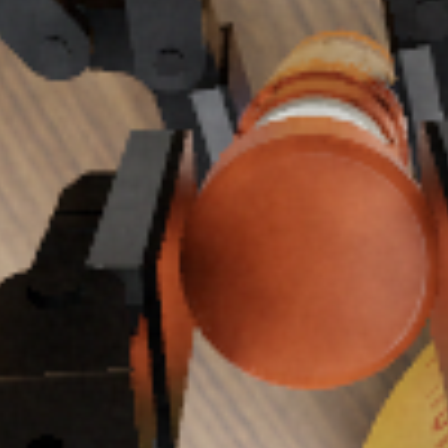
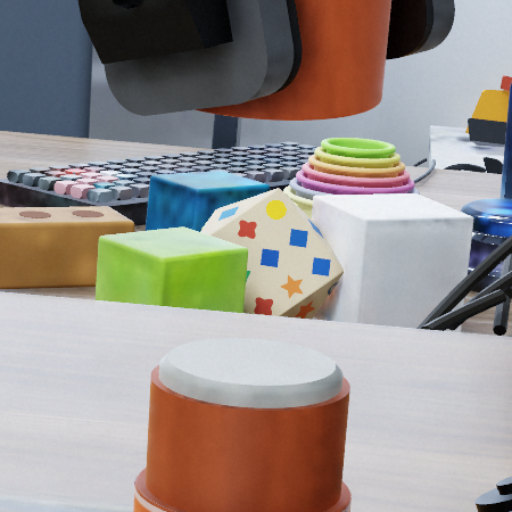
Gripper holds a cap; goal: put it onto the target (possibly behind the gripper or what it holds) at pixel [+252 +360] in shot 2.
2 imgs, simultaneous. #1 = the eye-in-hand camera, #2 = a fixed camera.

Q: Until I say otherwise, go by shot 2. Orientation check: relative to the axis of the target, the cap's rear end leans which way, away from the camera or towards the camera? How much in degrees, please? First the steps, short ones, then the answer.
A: If it were straight, the cap would be seen about 82° from end-on
It's seen about 77° from end-on
Its rear end leans 82 - 77 = 5° towards the camera, so its leading end points away from the camera
Final answer: Towards, 5°

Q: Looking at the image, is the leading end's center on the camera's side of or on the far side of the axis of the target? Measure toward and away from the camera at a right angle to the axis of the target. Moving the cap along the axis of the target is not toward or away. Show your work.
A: Leading end at [264, 91], target at [252, 360]
Gap along the axis ≈ 33.0 mm
Pushed straight on, it lands at [244, 362]
Its miss has a component of 2.7 px towards the camera
Scale that way ≈ 2.19 px/mm
Offset = 2.7 / 2.19 = 1.2 mm
Final answer: Camera's side

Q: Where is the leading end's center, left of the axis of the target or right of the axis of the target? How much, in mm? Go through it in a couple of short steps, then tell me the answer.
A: Leading end at [264, 91], target at [252, 360]
Gap along the axis ≈ 33.0 mm
Pushed straight on, it lands at [244, 362]
Its miss has a component of 7.9 px left
Scale that way ≈ 8.11 px/mm
Offset = 7.9 / 8.11 = 1.0 mm
Final answer: Left, 1.0 mm

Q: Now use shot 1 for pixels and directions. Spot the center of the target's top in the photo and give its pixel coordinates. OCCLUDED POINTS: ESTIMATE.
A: [313, 176]

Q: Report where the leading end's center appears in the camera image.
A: [308, 227]

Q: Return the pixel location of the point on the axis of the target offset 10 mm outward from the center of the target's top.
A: [308, 189]

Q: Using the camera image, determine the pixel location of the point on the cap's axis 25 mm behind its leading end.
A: [311, 267]

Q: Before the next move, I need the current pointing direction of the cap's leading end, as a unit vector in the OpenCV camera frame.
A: [0.01, 0.09, 1.00]

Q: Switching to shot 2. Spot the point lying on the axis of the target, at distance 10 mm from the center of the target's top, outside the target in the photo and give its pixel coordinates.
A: [258, 281]

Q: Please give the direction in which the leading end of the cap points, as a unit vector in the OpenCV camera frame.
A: [-0.05, 0.90, 0.43]

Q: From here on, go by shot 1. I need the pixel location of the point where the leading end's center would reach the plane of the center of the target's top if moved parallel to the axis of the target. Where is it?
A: [324, 177]
